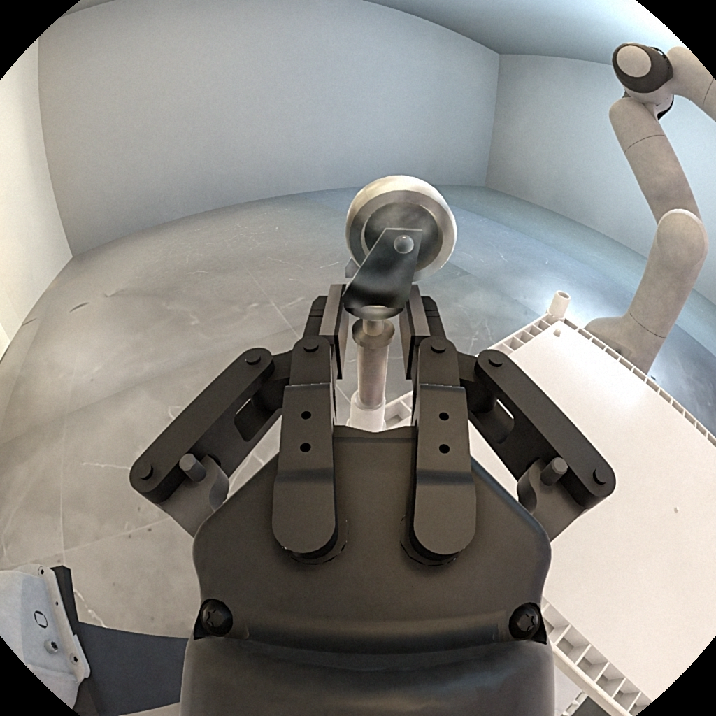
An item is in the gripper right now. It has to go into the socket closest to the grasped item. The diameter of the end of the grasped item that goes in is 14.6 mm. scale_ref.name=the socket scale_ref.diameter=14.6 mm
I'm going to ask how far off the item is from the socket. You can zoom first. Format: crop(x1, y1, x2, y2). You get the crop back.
crop(310, 320, 450, 460)
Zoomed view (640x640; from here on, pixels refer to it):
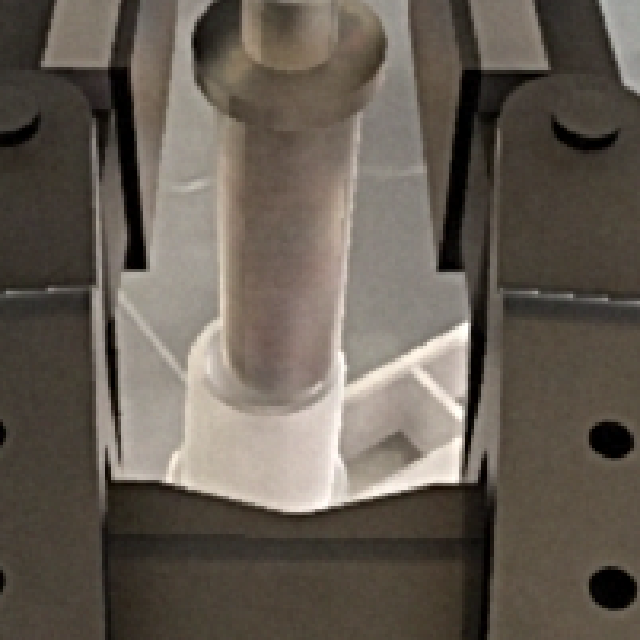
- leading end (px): [280, 357]
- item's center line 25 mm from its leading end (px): [288, 228]
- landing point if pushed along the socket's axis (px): [279, 369]
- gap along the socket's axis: 2.4 mm
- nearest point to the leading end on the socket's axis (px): [268, 346]
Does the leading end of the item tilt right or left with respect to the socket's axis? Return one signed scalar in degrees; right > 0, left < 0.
1
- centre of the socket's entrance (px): [267, 359]
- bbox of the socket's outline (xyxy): [207, 315, 326, 405]
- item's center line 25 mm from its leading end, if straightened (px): [292, 208]
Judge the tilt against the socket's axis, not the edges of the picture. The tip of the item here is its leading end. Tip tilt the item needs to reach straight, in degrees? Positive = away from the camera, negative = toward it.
-7°
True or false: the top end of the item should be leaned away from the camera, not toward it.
True
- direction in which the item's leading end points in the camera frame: [0.00, 0.67, 0.74]
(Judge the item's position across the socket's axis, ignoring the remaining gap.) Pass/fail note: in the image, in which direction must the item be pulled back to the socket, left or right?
Left
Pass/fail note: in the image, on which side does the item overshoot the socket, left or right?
Right
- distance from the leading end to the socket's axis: 2.3 mm
